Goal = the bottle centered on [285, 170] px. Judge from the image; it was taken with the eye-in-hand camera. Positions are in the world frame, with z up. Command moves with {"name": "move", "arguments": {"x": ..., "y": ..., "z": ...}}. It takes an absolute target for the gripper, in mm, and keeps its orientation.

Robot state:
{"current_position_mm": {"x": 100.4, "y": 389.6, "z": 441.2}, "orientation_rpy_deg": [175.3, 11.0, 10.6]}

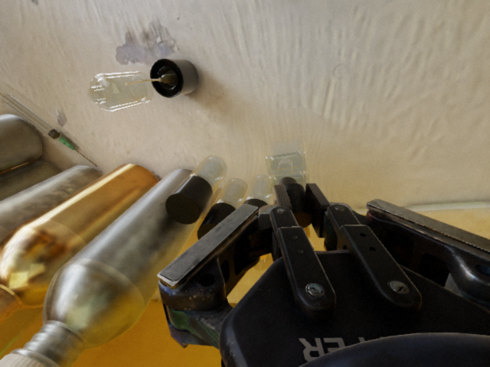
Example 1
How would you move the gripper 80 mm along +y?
{"name": "move", "arguments": {"x": 100.4, "y": 469.6, "z": 441.2}}
